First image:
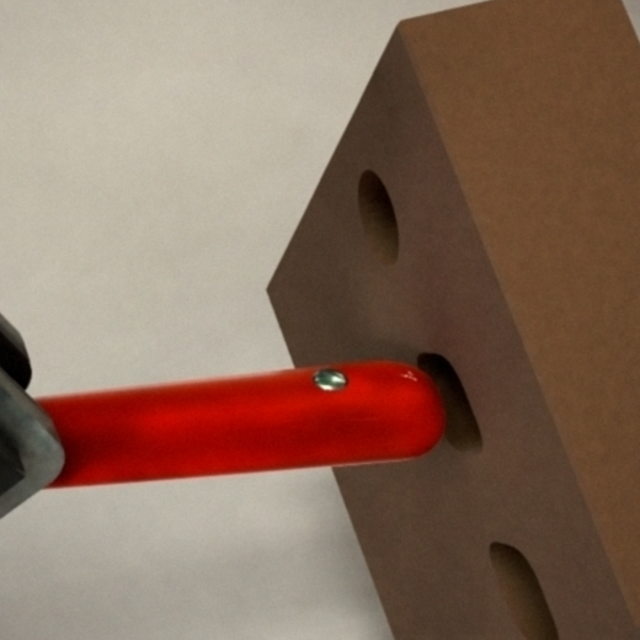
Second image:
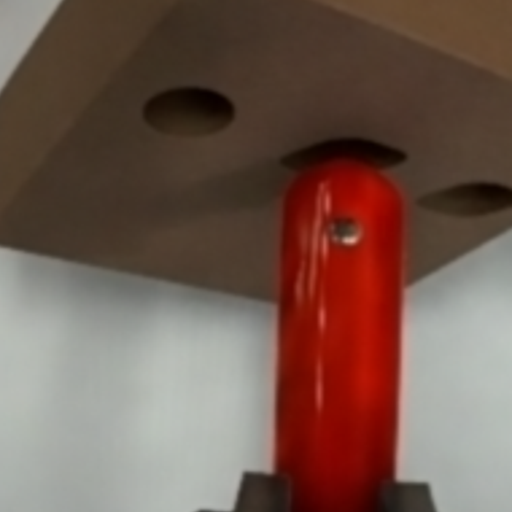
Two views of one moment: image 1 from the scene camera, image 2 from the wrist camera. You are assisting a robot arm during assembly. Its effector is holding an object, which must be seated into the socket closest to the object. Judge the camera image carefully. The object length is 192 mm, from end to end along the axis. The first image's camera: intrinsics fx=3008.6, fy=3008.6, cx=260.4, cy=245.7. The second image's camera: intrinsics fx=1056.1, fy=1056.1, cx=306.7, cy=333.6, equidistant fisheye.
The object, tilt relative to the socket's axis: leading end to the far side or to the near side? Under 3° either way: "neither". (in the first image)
neither

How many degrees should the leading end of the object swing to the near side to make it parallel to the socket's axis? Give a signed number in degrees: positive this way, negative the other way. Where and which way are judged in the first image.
0

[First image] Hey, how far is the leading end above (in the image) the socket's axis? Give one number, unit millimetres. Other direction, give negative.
0.1
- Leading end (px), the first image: (440, 404)
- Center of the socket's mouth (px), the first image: (449, 402)
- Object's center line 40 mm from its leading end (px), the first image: (162, 435)
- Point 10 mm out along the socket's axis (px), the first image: (383, 420)
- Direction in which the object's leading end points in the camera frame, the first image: [0.95, -0.09, 0.28]
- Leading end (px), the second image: (345, 165)
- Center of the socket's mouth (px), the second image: (343, 159)
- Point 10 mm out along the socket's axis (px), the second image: (347, 212)
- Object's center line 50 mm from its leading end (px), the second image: (335, 452)
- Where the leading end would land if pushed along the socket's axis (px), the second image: (344, 158)
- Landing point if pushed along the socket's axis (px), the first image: (449, 401)
